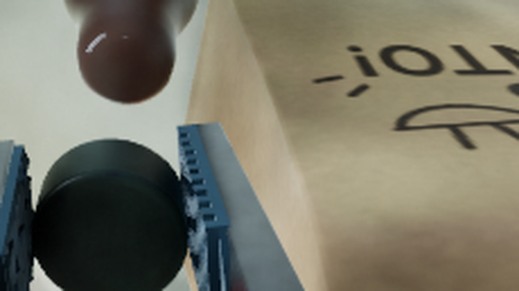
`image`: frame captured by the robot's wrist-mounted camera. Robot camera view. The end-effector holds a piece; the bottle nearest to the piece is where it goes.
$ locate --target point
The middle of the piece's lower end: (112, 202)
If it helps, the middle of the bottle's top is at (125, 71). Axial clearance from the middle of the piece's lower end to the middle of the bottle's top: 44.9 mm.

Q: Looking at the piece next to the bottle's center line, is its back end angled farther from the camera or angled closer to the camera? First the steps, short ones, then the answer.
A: If it were straight, the piece would be seen about 43° from end-on
It's seen about 32° from end-on
Its back end leans 43 - 32 = 11° closer to the camera, so its leading end points farther from the camera
So: Closer

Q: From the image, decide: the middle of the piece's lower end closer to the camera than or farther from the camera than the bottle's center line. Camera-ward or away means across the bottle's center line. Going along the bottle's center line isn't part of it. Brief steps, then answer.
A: Leading end at (112, 202), bottle at (125, 71)
Gap along the axis ≈ 44.9 mm
Pushed straight on, it lands at (120, 85)
Its miss has a component of 13.8 px farther from the camera
Scale that way ≈ 3.13 px/mm
Offset = 13.8 / 3.13 = 4.4 mm
So: Farther

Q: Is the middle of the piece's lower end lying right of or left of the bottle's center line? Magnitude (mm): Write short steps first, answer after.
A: Leading end at (112, 202), bottle at (125, 71)
Gap along the axis ≈ 44.9 mm
Pushed straight on, it lands at (120, 85)
Its miss has a component of 4.4 px left
Scale that way ≈ 3.77 px/mm
Offset = 4.4 / 3.77 = 1.2 mm
So: 1.2 mm left
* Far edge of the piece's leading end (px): (108, 263)
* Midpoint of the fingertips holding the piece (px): (107, 184)
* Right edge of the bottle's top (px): (165, 74)
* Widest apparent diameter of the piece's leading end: 146 px
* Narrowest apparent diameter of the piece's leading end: 126 px
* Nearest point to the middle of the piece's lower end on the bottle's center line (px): (119, 187)
